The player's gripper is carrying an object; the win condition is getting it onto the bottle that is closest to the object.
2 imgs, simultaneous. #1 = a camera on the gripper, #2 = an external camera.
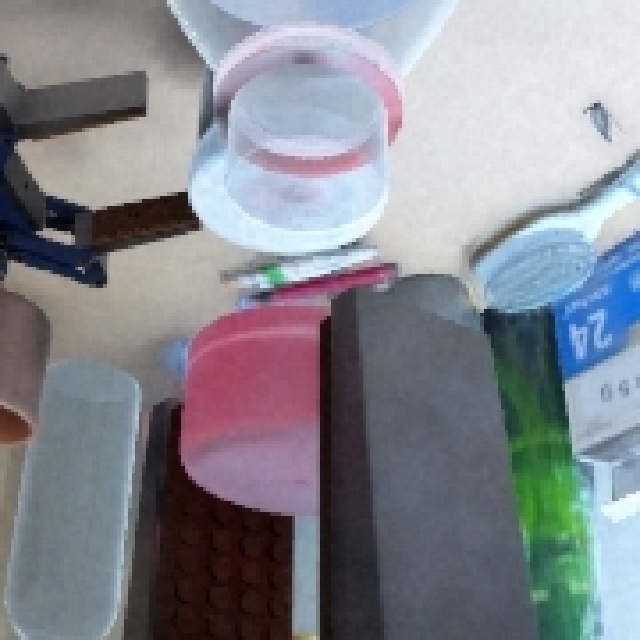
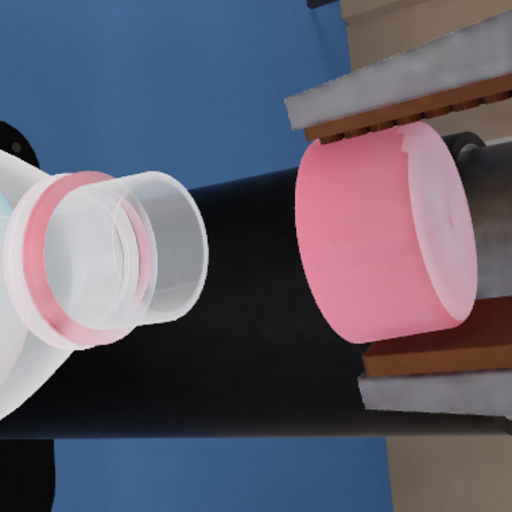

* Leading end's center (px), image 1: (308,363)
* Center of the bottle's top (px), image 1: (306,187)
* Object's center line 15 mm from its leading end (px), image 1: (301,467)
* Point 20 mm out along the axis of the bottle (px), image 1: (303,296)
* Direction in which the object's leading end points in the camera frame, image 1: [0.05, -0.72, 0.69]
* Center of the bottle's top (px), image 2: (162,245)
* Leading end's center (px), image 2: (343,237)
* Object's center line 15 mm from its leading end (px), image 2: (436,220)
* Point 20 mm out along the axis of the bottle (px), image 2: (259,228)
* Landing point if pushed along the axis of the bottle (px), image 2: (175,263)
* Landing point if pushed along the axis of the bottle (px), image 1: (311,170)
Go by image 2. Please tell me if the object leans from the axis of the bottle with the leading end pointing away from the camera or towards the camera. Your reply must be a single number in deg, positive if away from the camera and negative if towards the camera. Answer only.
-2
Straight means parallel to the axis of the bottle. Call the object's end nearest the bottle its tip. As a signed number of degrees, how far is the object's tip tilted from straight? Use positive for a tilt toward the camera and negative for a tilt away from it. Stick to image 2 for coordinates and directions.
+2°
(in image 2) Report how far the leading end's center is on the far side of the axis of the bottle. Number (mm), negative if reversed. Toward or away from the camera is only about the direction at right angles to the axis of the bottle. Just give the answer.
2.7
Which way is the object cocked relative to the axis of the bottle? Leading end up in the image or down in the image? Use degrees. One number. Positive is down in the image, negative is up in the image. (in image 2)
1
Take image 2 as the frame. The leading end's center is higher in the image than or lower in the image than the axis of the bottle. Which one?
Lower
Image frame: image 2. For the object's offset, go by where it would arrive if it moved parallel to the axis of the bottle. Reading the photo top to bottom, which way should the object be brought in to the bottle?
Toward the top
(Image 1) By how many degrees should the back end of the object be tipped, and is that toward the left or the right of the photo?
3°, toward the right.
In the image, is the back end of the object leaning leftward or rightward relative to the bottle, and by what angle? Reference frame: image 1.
Leftward, 3°
